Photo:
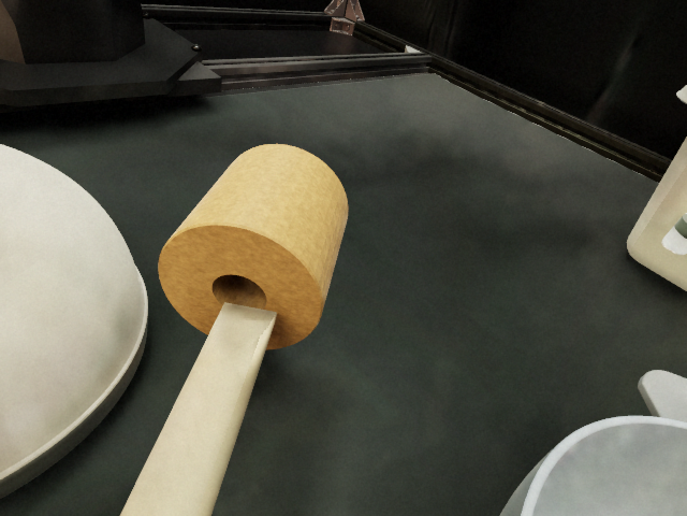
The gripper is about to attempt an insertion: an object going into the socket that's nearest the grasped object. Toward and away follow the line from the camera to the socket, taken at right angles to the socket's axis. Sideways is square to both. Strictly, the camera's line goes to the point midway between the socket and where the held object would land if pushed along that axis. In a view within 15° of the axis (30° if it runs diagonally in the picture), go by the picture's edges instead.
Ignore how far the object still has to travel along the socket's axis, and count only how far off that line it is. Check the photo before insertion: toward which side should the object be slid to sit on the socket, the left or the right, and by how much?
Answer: The left, 4.2 mm
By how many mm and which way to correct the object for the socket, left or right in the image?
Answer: 4.2 mm left
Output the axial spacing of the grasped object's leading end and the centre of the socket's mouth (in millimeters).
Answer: 1.1
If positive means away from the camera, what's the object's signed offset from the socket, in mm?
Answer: +2.5 mm
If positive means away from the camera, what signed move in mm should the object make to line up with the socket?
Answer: -2.5 mm
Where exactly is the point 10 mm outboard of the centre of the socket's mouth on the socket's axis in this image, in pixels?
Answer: (224, 324)
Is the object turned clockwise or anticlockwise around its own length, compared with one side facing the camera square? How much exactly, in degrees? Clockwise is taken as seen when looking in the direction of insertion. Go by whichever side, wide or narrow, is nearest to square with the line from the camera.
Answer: 12.4° anticlockwise
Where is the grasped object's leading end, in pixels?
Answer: (250, 311)
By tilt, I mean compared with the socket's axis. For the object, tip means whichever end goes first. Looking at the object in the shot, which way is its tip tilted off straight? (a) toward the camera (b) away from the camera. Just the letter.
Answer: b
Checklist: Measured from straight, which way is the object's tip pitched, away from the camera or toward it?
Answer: The tip is pitched 14.2° away from the camera.
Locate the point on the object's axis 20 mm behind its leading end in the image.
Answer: (228, 363)
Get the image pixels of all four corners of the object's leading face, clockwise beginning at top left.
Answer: (224, 300), (277, 310), (275, 321), (223, 311)
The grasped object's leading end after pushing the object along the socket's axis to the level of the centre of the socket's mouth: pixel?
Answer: (252, 307)
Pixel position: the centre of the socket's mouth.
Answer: (239, 294)
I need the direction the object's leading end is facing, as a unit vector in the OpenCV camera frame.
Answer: [0.03, -0.43, 0.90]
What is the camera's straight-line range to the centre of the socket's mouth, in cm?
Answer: 10.8 cm
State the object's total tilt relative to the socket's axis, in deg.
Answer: 14.2
